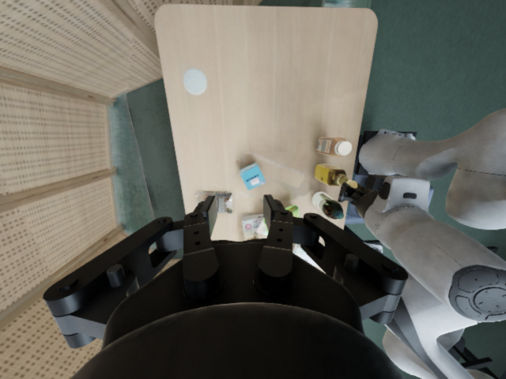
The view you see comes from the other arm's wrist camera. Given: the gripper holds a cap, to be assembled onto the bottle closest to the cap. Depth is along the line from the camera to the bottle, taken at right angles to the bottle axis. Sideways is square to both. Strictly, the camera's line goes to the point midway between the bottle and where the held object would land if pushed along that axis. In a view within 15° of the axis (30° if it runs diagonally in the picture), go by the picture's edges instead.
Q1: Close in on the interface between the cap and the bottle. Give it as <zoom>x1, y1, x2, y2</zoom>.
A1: <zoom>300, 140, 400, 240</zoom>
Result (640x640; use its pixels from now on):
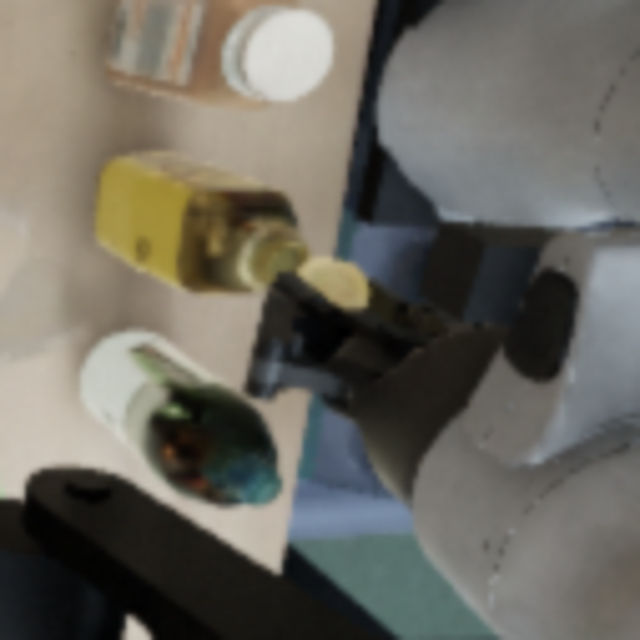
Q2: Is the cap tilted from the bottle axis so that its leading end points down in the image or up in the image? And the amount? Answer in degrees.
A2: Unclear from this view: probably between 2° down and 32° down. I'd look again from closer, or from another side.
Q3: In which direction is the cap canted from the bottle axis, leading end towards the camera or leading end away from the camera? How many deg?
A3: Can't tell exactly from this view: somewhere between 6° away and 36° away. A closer look or another angle would help.
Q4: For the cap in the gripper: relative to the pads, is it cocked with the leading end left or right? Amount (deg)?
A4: Can't tell exactly from this view: somewhere between 27° left and 11° right. A closer look or another angle would help.
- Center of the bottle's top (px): (289, 267)
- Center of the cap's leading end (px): (321, 289)
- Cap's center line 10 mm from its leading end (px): (333, 290)
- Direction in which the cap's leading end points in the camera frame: [0.06, -0.10, 0.99]
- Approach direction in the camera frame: [-0.07, -0.31, 0.95]
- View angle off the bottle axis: 36°
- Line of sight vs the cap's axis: 27°
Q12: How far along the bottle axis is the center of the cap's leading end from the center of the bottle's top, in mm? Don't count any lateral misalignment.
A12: Can't tell exactly at this size: roughly 0 to 59 mm. A closer look would settle it.
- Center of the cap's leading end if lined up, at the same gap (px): (323, 282)
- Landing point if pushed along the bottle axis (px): (287, 273)
